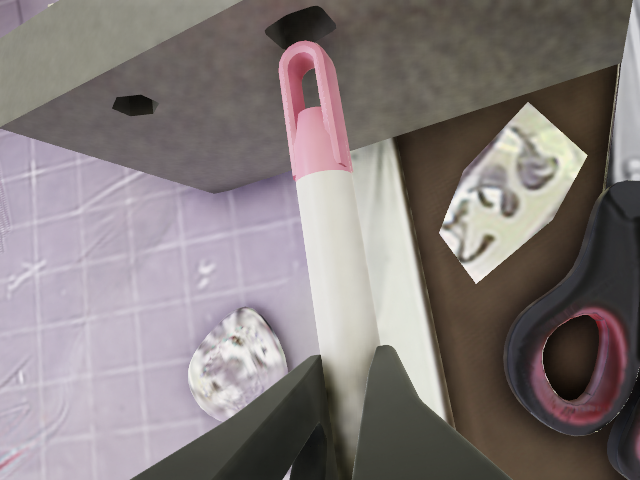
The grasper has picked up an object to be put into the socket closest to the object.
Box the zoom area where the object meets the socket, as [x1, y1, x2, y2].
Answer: [160, 0, 440, 280]
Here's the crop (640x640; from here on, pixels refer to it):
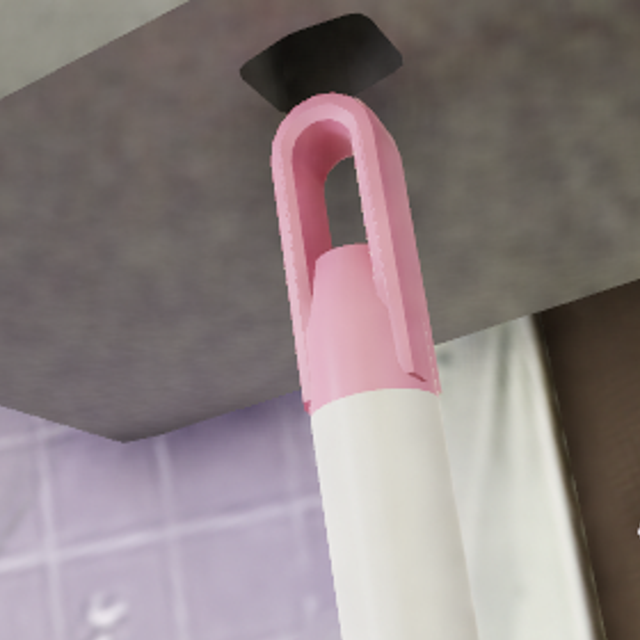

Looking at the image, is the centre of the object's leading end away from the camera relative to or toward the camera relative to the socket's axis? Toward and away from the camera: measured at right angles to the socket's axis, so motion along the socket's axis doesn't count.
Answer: away

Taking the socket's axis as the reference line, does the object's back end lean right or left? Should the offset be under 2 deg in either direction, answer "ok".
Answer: ok

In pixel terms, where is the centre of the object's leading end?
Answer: (328, 111)

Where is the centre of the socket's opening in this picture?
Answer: (322, 67)

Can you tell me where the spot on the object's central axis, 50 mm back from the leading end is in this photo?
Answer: (401, 580)

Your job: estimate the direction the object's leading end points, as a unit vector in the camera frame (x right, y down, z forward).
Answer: [-0.15, -0.97, 0.20]

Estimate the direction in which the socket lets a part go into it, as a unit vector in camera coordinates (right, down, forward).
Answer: [-0.14, -0.97, 0.20]

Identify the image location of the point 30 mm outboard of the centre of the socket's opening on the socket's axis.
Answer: (364, 341)

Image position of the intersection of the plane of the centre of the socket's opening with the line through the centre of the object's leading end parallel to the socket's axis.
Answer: (324, 83)
